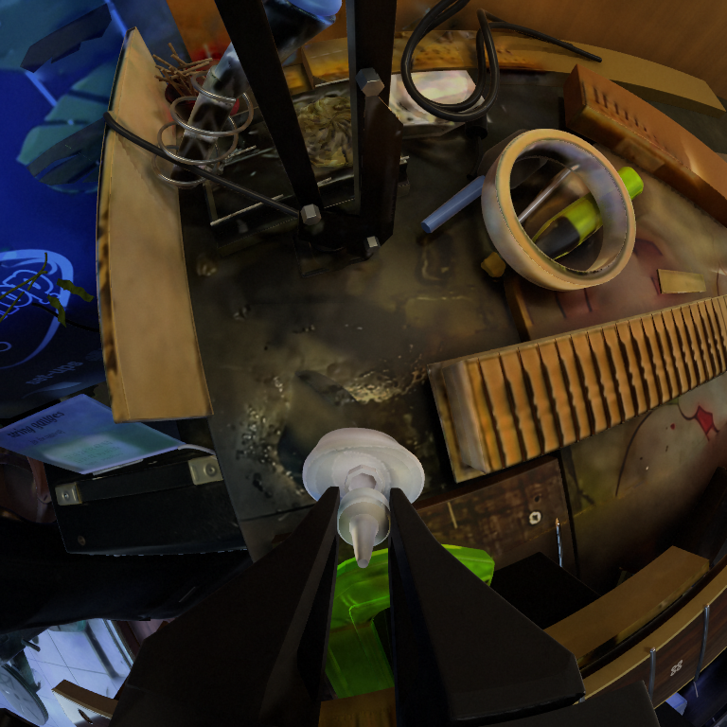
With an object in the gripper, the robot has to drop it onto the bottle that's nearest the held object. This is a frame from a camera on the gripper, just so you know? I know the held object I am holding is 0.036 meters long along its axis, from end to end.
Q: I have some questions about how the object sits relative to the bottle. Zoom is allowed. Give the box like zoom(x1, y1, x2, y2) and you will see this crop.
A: zoom(300, 420, 440, 560)
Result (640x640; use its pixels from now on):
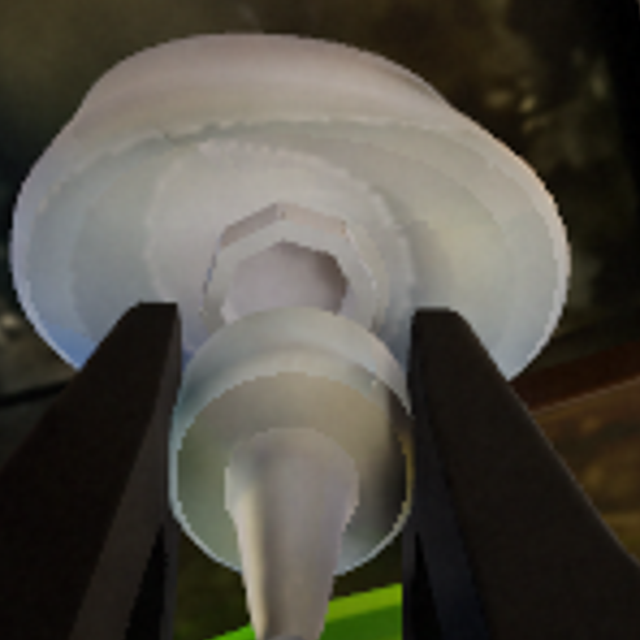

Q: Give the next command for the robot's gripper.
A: Tilt the object's back end 2° to the right and 3° toward the top of the picture, pivoting on its leading end. Move the object 7.6 mm toward the top of the picture. Then push it straight on.

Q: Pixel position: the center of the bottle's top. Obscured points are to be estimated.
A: x=289, y=306

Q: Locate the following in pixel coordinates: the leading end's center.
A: x=293, y=418

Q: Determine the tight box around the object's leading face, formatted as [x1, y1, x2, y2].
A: [173, 306, 412, 525]

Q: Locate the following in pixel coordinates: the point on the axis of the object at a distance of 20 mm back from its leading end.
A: x=290, y=533

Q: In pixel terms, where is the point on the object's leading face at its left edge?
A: x=173, y=416

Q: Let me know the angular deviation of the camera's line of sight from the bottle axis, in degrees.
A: 13

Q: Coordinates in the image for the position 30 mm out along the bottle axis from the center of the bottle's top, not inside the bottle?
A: x=304, y=434

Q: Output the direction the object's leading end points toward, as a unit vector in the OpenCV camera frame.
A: [0.01, 0.06, 1.00]

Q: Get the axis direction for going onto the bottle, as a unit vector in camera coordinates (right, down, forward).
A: [-0.03, 0.11, 0.99]

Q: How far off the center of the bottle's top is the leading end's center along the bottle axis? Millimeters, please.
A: Can't tell exactly when looking along the axis: about 0 to 10 mm. A side view would help.

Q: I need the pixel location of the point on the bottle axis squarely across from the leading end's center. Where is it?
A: x=290, y=313

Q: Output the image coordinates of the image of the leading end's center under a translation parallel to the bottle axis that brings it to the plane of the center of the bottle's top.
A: x=292, y=409

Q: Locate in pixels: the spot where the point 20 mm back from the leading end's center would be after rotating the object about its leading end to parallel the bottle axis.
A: x=302, y=517
